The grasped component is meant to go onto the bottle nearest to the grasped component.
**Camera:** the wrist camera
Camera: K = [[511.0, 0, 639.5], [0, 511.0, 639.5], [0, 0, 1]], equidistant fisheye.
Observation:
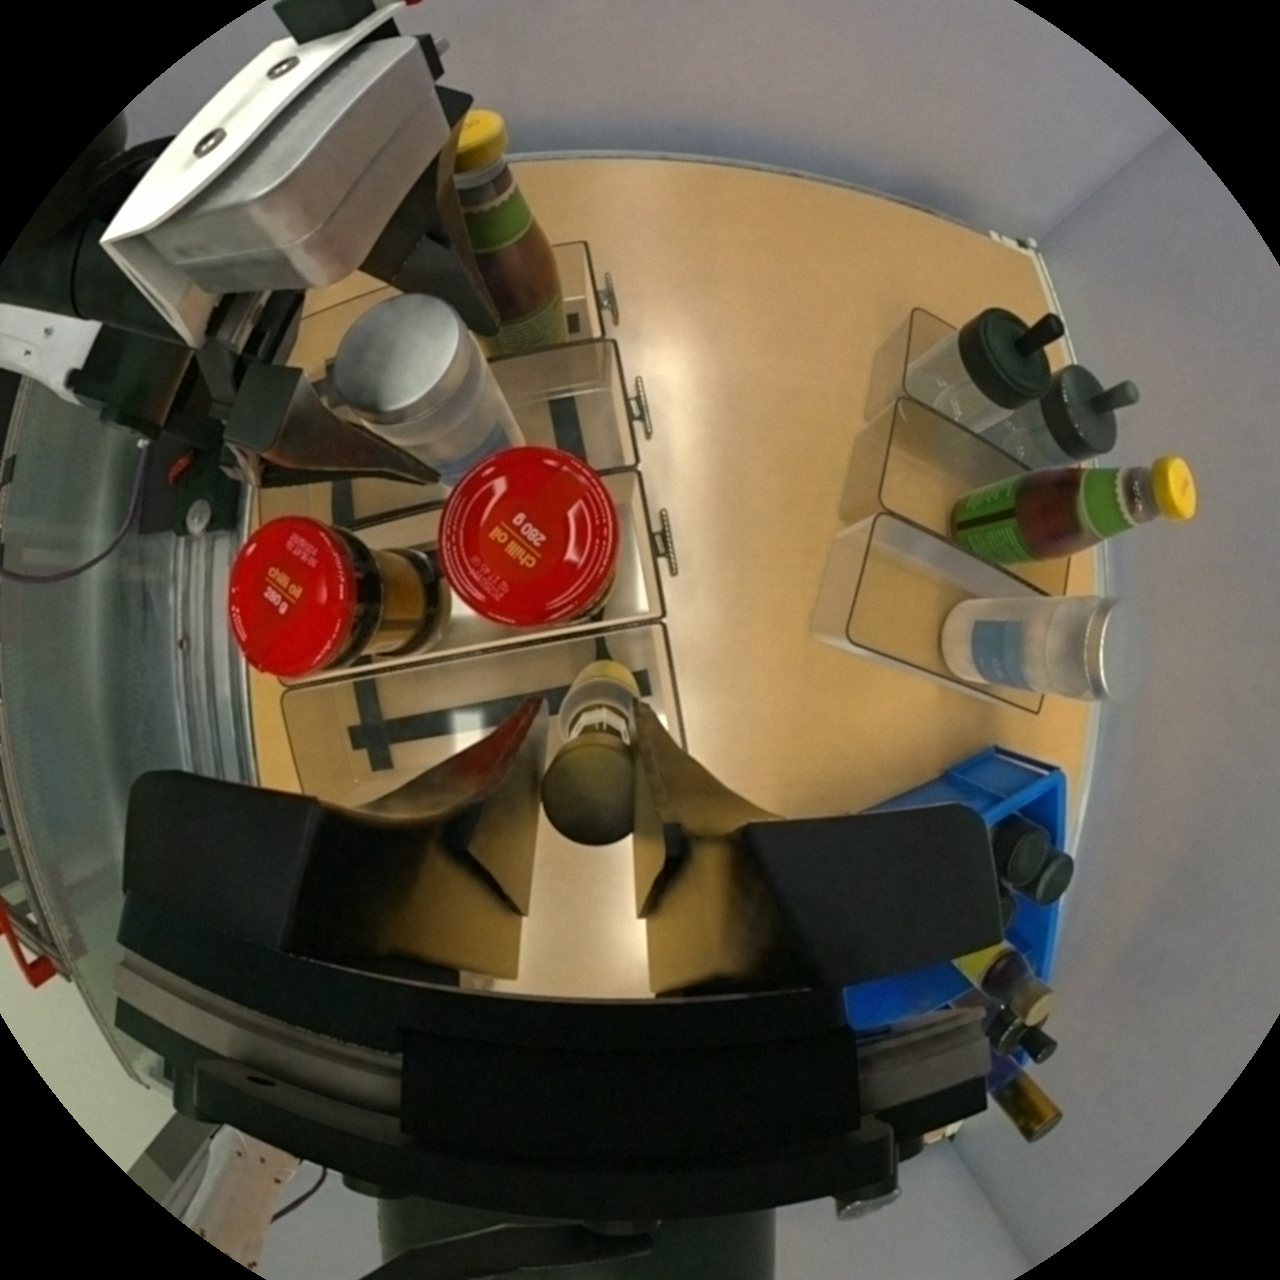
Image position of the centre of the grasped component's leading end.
(596, 779)
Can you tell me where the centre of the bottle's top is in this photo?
(599, 746)
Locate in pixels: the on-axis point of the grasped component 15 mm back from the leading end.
(595, 793)
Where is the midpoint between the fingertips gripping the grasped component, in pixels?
(597, 695)
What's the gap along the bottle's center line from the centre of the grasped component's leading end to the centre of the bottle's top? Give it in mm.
Hard to tell from nearly end-on: probably 16 to 35 mm. A look from the side would help.
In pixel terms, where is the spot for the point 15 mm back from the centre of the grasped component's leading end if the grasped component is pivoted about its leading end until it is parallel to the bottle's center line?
(595, 797)
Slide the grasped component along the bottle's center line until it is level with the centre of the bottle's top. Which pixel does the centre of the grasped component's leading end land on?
(599, 751)
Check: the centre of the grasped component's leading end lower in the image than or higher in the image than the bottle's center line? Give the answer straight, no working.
Lower
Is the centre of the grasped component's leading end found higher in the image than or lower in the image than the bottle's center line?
Lower
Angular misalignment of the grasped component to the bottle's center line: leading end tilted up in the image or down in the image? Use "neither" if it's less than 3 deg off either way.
Down
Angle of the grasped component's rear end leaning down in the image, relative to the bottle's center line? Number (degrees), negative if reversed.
-4
